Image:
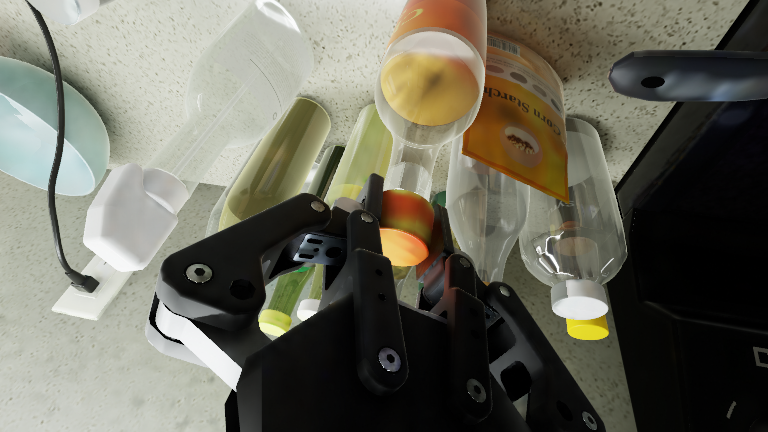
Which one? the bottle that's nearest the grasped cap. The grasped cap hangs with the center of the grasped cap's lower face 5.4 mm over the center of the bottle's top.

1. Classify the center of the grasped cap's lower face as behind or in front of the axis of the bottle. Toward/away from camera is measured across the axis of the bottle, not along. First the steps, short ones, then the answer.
Leading end at (403, 209), bottle at (402, 205)
Gap along the axis ≈ 5.4 mm
Pushed straight on, it lands at (404, 201)
Its miss has a component of 5.0 px toward the viewer
Scale that way ≈ 1.31 px/mm
Offset = 5.0 / 1.31 = 3.8 mm
=> In front
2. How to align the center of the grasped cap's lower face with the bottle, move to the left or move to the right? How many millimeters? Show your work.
Leading end at (403, 209), bottle at (402, 205)
Gap along the axis ≈ 5.4 mm
Pushed straight on, it lands at (404, 201)
Its miss has a component of 1.3 px to the right
Scale that way ≈ 2.02 px/mm
Offset = 1.3 / 2.02 = 0.6 mm
=> Left, 0.6 mm
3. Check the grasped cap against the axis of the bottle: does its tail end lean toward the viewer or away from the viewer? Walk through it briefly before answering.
Leading end at (403, 209)
20 mm back along its center line: (394, 244)
If it were straight, that would be at (395, 243)
The difference has a component of 0.9 px away from the viewer
At about 1.24 px/mm, that's 0.9 / 1.24 = 0.7 mm
Its tail end leans asin(0.7 / 20) = 2° that way, so its leading end points toward the viewer
=> Away
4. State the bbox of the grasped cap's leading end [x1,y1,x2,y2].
[372, 188, 434, 228]
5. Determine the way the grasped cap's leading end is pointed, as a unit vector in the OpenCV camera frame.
[0.22, -0.78, 0.58]
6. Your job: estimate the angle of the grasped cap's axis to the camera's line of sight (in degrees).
53°
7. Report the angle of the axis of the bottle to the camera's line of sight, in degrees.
50°
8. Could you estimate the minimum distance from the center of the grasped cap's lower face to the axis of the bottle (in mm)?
3.9 mm
